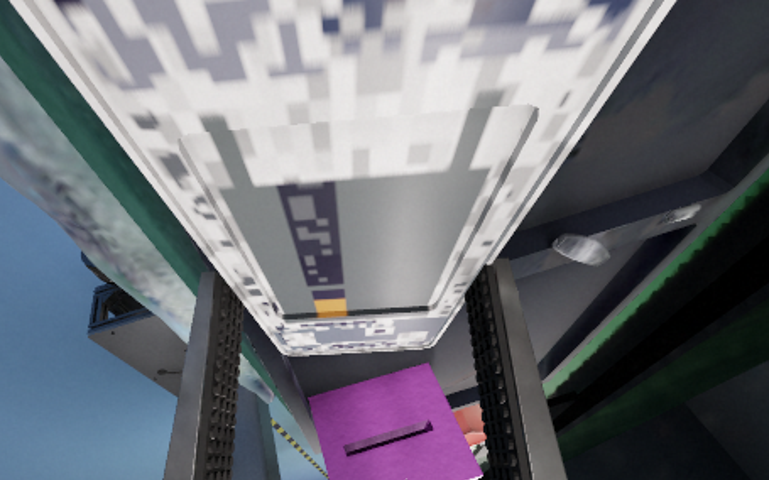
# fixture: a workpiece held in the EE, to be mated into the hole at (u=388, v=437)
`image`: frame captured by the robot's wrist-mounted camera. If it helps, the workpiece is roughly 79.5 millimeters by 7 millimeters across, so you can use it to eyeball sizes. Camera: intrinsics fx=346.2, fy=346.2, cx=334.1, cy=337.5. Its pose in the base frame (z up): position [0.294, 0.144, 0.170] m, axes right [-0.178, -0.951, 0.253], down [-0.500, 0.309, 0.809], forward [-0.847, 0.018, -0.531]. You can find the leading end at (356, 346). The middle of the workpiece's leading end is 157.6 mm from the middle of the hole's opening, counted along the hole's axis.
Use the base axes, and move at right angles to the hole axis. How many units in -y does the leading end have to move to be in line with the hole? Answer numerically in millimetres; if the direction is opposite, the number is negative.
23.3

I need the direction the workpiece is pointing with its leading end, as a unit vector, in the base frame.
[-0.97, 0.05, -0.23]

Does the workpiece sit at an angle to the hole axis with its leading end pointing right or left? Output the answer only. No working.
left

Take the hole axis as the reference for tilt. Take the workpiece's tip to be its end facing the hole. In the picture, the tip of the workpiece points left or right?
left

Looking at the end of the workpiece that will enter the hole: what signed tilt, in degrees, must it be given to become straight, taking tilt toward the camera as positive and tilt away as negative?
14°

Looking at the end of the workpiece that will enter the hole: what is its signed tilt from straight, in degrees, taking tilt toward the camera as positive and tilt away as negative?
-14°

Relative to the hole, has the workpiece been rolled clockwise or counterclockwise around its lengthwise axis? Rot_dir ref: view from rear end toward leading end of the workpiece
clockwise

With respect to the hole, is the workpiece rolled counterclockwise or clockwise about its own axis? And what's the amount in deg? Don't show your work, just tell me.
clockwise, 14°

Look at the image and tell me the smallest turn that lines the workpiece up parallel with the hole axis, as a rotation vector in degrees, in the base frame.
[1, 13, -3]

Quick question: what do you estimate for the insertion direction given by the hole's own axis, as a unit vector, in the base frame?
[-0.99, 0.11, 0.00]

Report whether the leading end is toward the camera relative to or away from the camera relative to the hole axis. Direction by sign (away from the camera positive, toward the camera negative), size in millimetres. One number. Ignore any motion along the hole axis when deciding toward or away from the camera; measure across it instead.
0.8

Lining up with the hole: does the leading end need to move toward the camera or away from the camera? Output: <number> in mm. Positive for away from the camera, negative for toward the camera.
-0.8
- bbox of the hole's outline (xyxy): [343, 419, 434, 457]
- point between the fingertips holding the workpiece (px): (351, 260)
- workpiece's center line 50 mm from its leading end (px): (356, 310)
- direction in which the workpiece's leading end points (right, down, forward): [0.07, 0.31, 0.95]
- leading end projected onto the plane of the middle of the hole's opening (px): (360, 433)
